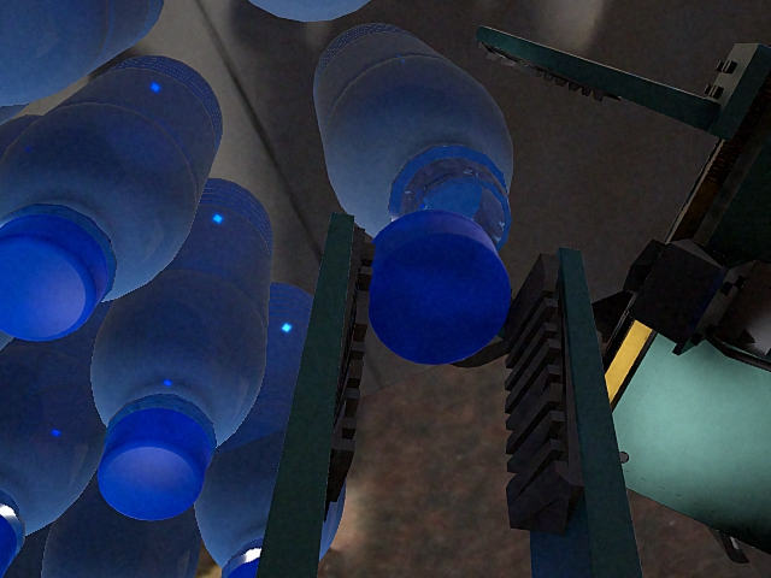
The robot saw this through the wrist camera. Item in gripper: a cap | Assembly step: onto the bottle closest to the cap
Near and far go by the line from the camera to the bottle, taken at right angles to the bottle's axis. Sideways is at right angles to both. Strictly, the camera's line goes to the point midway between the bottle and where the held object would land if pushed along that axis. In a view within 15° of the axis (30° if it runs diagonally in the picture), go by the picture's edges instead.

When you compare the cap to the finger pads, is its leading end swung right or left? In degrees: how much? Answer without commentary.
4° left
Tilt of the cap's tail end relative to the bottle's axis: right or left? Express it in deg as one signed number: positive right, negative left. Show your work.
Leading end at (429, 275)
10 mm back along its center line: (437, 296)
If it were straight, that would be at (438, 296)
The difference has a component of 1.0 px left
At about 5.12 px/mm, that's 1.0 / 5.12 = 0.2 mm
Its tail end leans asin(0.2 / 10) = 1° that way, so its leading end points right
So: -1
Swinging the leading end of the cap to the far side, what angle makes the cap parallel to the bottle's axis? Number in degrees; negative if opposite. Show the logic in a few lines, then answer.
Leading end at (429, 275)
10 mm back along its center line: (437, 296)
If it were straight, that would be at (438, 296)
The difference has a component of 0.5 px to the far side
At about 4.53 px/mm, that's 0.5 / 4.53 = 0.1 mm
Its tail end leans asin(0.1 / 10) = 1° that way, so its leading end points to the near side
So: 1
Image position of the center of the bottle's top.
(462, 225)
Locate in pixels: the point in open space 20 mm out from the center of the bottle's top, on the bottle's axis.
(482, 256)
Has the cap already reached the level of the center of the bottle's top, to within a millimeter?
No
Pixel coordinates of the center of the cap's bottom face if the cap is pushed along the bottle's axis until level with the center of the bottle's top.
(411, 232)
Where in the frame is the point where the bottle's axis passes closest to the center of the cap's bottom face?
(488, 266)
